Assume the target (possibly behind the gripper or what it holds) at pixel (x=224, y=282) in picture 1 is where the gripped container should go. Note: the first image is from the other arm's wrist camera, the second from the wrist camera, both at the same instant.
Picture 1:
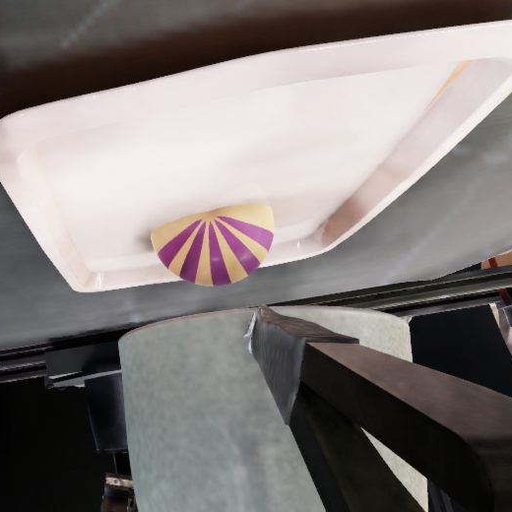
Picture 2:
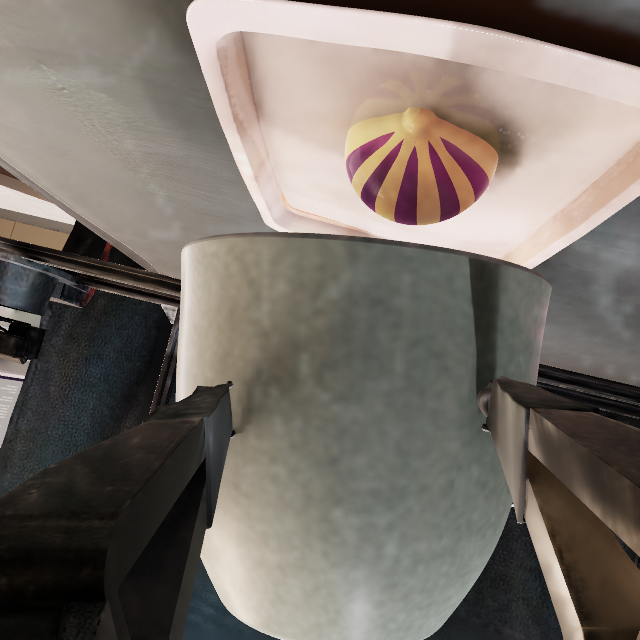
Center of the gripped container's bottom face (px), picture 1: (256, 336)
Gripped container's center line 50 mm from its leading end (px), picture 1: (268, 455)
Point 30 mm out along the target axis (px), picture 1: (239, 349)
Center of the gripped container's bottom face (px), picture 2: (362, 272)
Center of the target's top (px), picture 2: (403, 219)
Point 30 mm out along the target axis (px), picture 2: (385, 297)
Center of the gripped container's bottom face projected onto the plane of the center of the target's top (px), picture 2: (378, 205)
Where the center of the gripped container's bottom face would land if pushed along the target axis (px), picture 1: (243, 283)
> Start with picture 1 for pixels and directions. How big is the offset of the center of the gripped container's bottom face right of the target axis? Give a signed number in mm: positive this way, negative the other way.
8
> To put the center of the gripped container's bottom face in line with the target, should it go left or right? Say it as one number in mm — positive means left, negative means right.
8
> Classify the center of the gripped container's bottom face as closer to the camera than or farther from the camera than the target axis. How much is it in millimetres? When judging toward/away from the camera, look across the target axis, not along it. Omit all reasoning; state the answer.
Farther, 10 mm
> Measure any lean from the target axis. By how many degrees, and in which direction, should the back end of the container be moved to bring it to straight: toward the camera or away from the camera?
5°, away from the camera
